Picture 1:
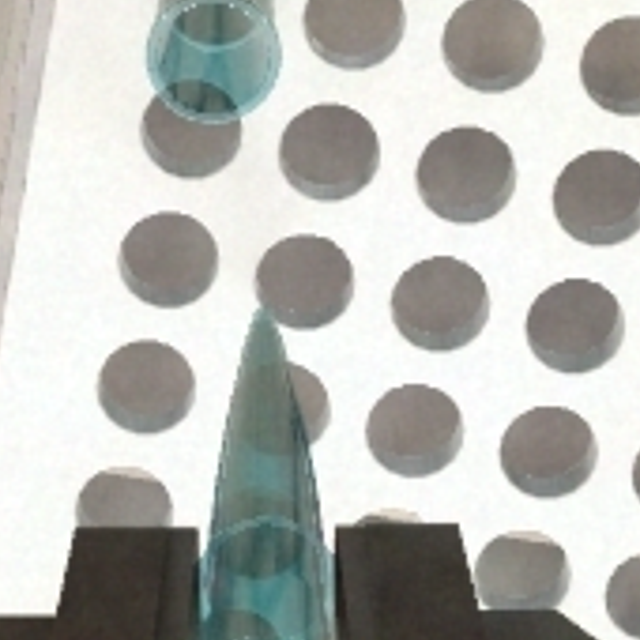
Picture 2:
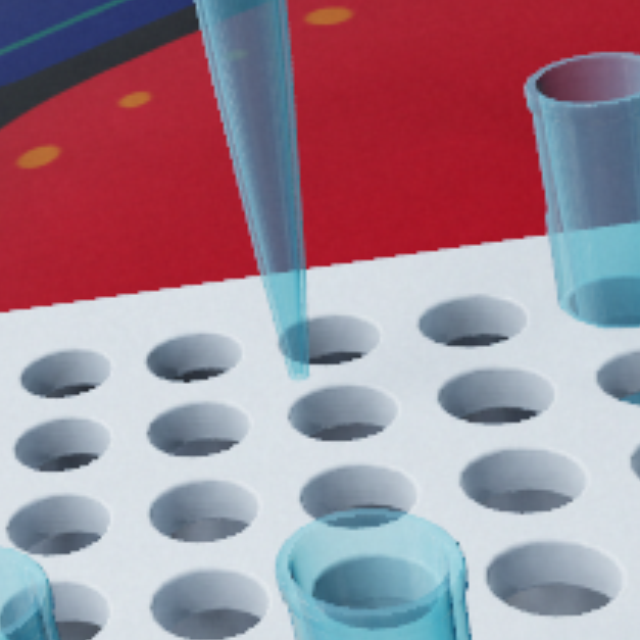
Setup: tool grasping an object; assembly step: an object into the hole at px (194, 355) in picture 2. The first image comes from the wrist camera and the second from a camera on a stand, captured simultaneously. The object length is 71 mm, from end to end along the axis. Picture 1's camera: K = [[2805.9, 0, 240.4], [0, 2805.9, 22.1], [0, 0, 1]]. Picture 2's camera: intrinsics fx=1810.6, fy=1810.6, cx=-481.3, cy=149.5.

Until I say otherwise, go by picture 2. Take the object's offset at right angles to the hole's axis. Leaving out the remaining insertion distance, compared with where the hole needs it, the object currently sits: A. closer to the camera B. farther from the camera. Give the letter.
A
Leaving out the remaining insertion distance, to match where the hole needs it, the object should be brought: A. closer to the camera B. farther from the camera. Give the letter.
B
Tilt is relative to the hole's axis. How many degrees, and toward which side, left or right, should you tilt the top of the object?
2 degrees, left
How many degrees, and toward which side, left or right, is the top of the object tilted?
2 degrees, right
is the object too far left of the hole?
no
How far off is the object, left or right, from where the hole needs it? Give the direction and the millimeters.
7 mm right
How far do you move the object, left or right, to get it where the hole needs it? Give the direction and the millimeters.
7 mm left
